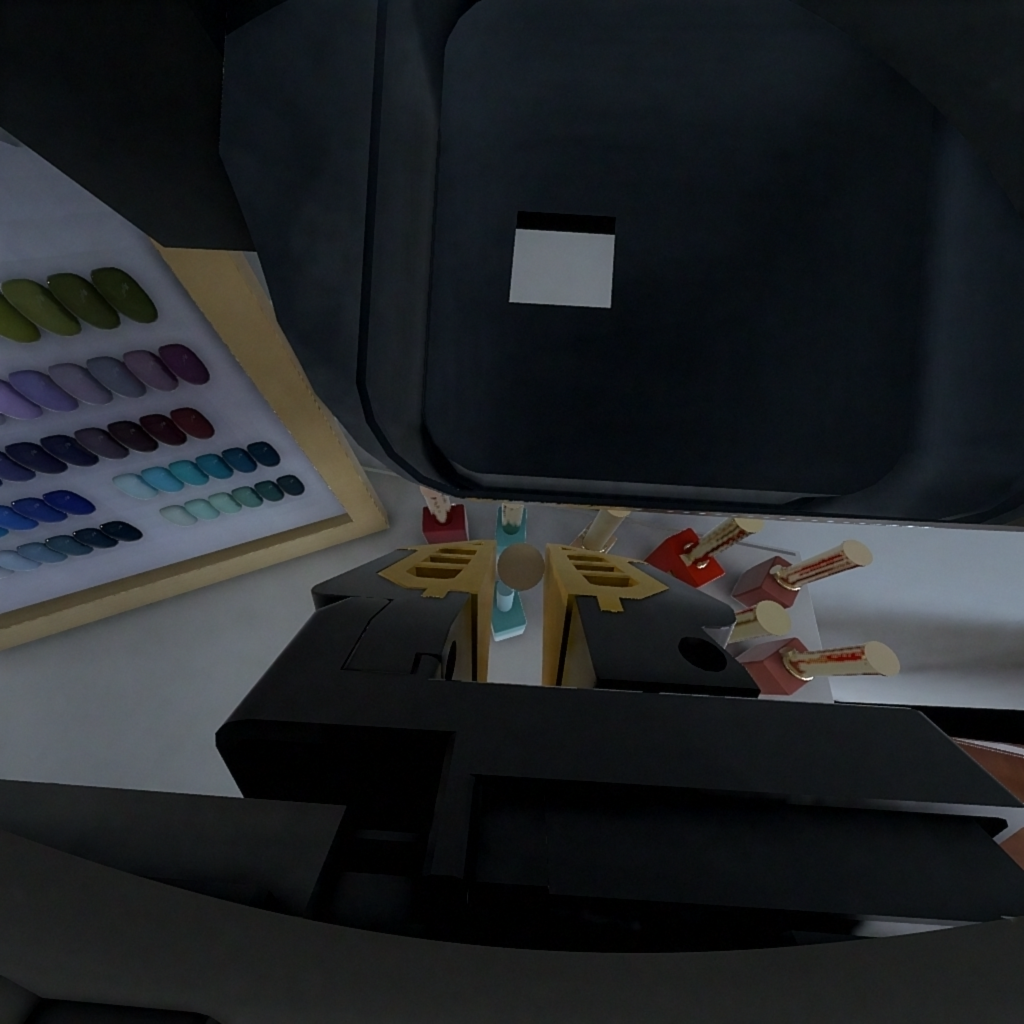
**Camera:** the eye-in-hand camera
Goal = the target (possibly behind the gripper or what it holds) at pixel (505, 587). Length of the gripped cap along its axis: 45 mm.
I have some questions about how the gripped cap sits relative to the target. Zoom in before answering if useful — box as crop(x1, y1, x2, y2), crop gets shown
crop(450, 520, 560, 630)
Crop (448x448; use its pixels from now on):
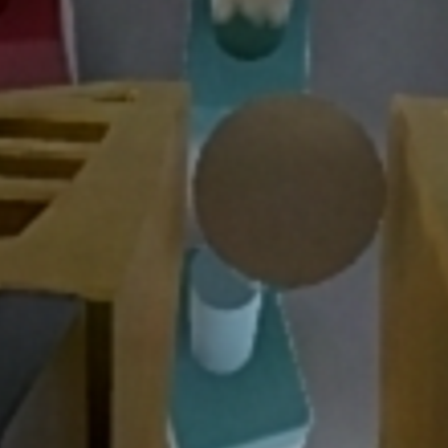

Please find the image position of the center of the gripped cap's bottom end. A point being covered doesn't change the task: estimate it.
[275, 233]

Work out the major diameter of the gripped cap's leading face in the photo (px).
118 px

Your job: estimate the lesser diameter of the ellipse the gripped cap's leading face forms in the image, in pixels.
115 px

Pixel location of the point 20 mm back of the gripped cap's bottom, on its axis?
[280, 217]

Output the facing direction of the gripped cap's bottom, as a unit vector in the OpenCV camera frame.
[-0.01, 0.27, 0.96]

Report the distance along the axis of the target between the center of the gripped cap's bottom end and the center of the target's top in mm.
27.2 mm

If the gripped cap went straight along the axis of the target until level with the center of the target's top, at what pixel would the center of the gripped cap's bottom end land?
[264, 297]

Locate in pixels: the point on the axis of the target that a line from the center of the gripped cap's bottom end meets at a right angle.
[232, 207]

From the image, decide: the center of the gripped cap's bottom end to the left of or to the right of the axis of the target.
right

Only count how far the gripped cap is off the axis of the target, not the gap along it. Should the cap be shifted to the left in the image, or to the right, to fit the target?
It should be shifted to the left.

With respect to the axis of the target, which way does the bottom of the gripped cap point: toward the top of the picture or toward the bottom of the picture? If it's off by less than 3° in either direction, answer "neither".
up

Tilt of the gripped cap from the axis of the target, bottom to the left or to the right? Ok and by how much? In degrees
right, 2°

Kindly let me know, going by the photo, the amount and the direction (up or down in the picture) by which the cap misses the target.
Down, 2.9 mm

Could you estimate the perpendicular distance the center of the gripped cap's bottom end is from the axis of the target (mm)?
5.5 mm
